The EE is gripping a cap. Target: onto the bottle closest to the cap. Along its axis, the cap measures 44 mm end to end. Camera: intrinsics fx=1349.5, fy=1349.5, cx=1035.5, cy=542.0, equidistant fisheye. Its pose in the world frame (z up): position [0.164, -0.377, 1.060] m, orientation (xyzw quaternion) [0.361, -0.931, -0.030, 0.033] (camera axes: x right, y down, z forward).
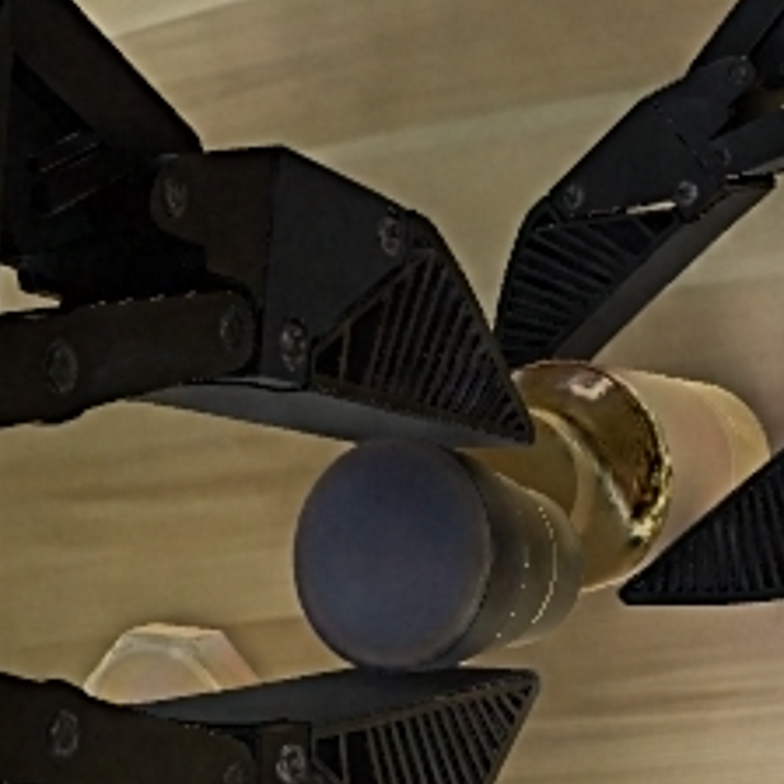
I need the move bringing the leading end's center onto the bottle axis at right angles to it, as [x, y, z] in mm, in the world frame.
[10.8, -8.9, 0.0]

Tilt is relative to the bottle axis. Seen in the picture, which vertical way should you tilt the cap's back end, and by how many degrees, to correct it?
Down, 8°

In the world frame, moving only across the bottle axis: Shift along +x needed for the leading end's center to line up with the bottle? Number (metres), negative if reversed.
0.0108

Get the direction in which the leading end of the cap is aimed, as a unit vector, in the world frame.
[-0.13, 0.05, -0.99]

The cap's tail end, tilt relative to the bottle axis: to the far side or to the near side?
Far side

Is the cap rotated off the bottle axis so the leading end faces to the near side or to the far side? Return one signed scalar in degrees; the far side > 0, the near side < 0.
-2
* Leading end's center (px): (512, 566)
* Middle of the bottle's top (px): (509, 483)
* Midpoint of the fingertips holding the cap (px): (457, 556)
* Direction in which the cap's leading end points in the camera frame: [0.02, 0.05, 1.00]
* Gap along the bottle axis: 0.0050 m
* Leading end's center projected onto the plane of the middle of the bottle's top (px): (522, 563)
